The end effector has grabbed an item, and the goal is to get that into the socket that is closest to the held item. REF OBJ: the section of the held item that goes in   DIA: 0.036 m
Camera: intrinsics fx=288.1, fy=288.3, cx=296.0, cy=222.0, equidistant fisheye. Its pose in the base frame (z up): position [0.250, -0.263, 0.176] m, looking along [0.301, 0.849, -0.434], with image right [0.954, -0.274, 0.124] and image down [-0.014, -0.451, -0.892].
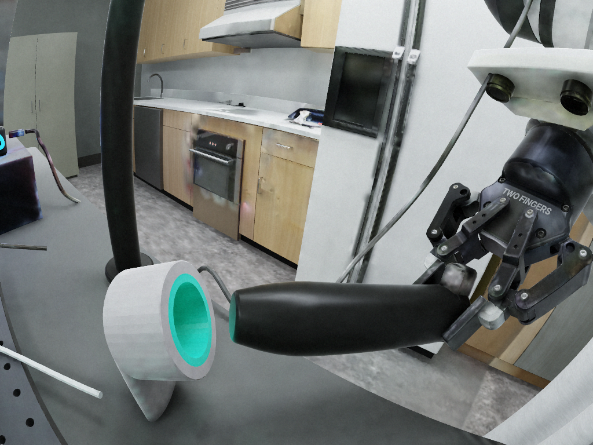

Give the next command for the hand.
Swing the item's rear end 11 deg toward the top of the picture and 27 deg nearer to the camera, pivoting on its leading end. Then guide it straight in.
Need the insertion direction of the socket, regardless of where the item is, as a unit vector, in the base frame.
[-0.92, 0.23, -0.31]
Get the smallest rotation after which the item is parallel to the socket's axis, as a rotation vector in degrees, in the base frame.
[-3, -27, -12]
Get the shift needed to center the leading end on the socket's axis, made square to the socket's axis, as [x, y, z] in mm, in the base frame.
[0.1, 0.4, 0.0]
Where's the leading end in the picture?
(231, 316)
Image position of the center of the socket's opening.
(192, 319)
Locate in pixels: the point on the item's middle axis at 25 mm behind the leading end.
(282, 318)
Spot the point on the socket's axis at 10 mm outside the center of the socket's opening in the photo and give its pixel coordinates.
(211, 318)
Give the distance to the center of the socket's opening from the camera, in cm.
14.6 cm
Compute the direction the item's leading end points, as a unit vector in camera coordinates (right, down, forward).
[-0.93, -0.13, -0.33]
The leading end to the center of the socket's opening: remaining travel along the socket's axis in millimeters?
21 mm
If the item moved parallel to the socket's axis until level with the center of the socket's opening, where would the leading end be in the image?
(192, 320)
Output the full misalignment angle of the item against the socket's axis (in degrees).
29
